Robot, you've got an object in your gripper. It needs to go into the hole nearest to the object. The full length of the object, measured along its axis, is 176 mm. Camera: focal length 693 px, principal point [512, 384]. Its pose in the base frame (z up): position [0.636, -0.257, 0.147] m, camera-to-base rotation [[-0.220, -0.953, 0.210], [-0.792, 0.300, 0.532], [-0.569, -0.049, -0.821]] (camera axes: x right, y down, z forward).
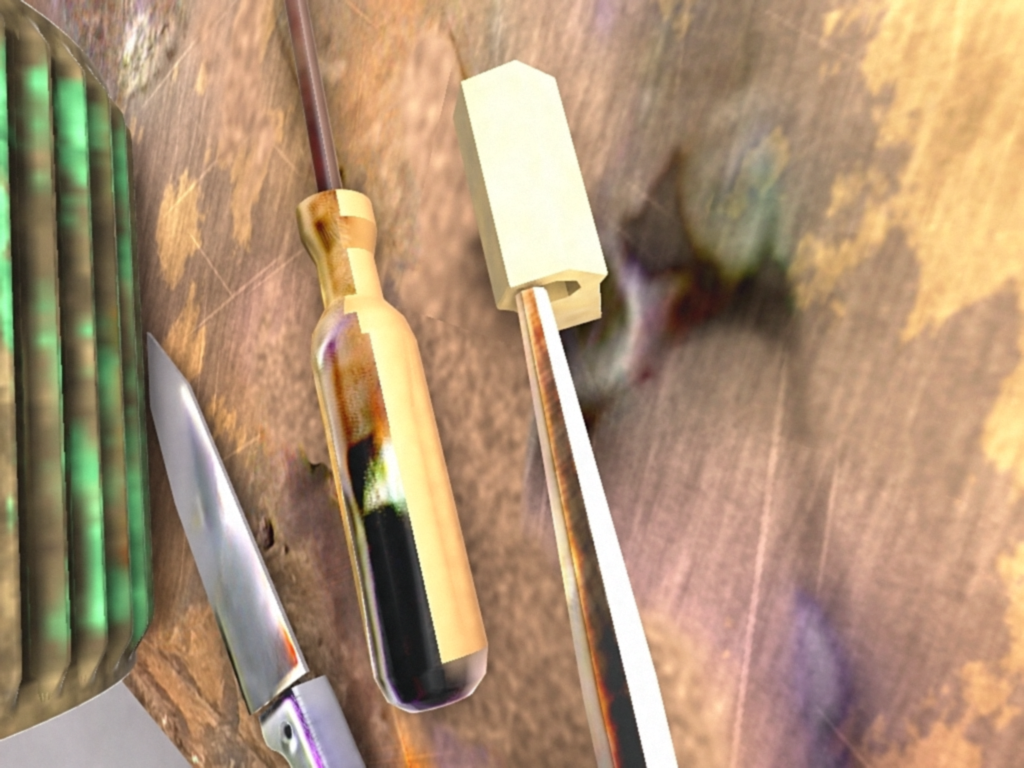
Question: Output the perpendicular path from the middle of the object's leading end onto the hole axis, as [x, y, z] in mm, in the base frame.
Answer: [0.0, -0.6, -6.8]

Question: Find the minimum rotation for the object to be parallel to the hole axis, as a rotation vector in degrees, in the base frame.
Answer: [0, 1, 2]

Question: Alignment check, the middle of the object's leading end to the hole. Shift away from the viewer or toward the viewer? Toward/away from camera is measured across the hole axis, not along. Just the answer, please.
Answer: away

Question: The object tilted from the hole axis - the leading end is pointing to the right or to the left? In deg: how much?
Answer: 1 degree right

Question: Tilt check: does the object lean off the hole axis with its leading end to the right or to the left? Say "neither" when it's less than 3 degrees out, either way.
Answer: neither

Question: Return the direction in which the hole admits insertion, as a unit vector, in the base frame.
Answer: [1.00, 0.00, 0.00]

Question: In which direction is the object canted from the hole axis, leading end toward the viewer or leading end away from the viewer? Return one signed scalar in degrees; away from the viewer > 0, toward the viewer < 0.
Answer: -1

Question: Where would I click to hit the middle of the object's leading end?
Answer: [531, 293]

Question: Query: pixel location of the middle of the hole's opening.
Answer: [551, 292]

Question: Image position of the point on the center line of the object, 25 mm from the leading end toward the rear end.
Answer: [560, 423]

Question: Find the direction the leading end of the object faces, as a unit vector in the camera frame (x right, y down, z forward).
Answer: [-0.21, -0.96, 0.19]

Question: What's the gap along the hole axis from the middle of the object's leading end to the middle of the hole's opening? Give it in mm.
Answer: 1 mm

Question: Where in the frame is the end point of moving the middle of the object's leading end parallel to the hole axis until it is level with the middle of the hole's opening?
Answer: [529, 288]

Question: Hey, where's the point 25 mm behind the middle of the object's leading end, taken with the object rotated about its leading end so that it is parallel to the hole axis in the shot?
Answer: [562, 422]
